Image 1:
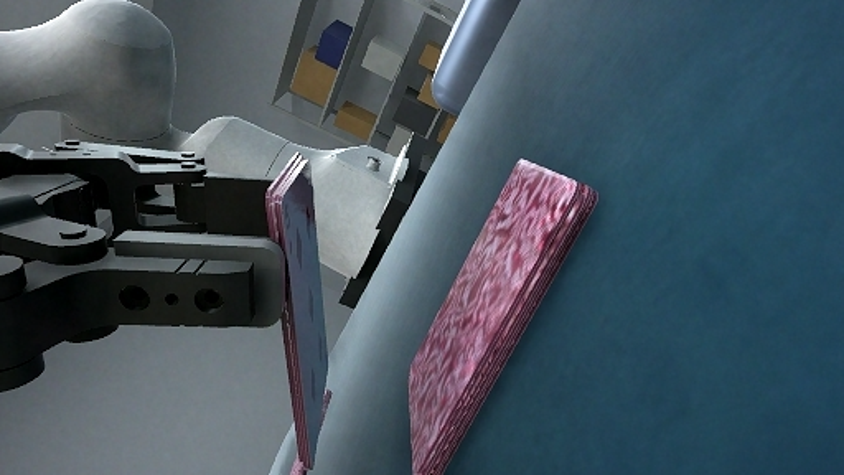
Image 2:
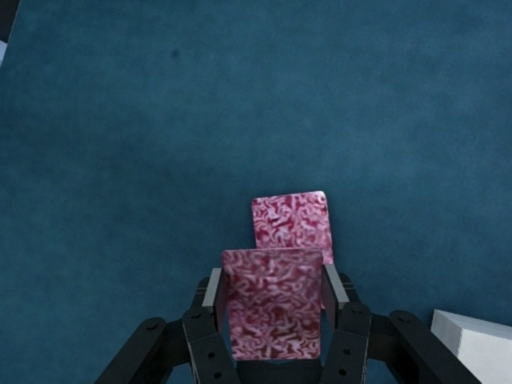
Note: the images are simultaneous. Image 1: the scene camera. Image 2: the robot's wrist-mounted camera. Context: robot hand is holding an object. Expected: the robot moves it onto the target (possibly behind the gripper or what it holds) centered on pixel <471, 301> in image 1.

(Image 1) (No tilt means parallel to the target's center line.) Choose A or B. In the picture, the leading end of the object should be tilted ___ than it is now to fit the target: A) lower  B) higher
A

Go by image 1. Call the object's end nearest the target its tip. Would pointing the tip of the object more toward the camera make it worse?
Yes

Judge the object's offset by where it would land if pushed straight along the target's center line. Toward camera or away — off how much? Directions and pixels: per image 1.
24 mm away from the camera.

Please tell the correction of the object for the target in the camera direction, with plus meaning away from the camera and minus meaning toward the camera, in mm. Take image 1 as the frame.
-24 mm

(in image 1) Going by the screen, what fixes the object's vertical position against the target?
Bring it higher

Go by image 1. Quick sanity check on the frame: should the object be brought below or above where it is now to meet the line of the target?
Above
